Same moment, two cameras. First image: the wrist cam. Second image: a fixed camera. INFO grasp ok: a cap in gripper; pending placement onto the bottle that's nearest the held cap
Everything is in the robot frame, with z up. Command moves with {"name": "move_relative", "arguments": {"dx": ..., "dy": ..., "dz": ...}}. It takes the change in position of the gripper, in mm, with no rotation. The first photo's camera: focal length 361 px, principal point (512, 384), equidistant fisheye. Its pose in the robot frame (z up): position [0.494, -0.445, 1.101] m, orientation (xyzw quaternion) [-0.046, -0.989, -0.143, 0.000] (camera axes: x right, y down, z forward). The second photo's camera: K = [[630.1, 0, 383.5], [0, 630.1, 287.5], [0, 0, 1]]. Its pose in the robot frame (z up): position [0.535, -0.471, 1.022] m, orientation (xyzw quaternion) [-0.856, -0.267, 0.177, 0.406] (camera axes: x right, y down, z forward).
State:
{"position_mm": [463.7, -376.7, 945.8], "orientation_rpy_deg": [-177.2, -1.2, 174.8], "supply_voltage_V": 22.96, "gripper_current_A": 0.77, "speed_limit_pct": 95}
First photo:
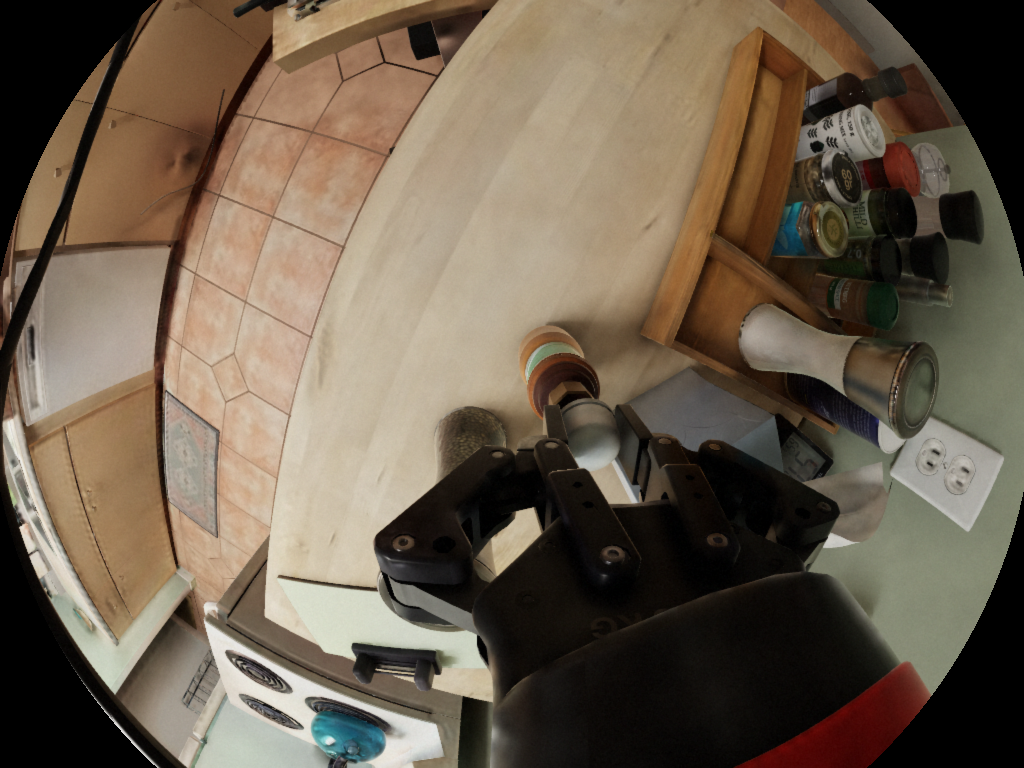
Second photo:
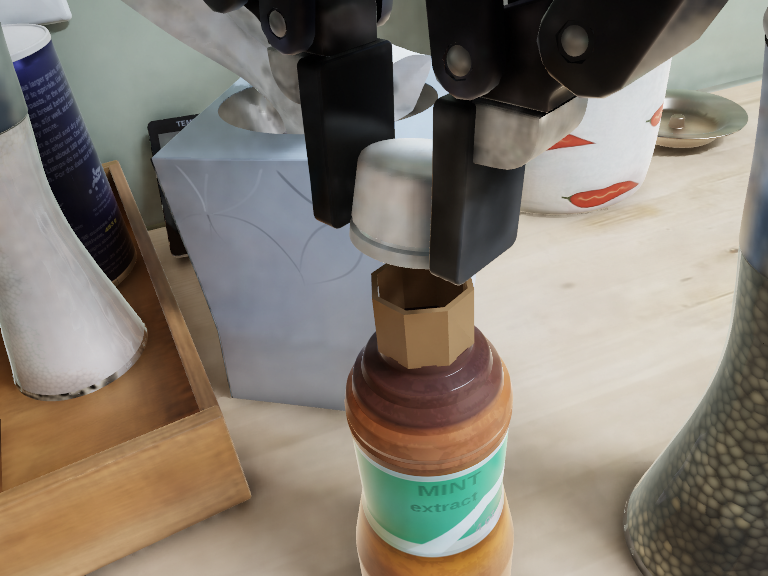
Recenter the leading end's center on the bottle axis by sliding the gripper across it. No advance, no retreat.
{"name": "move_relative", "arguments": {"dx": 3.0, "dy": -3.0, "dz": 0.0}}

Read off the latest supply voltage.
22.96 V

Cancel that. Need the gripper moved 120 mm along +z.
{"name": "move_relative", "arguments": {"dx": 0.0, "dy": 0.0, "dz": 120.0}}
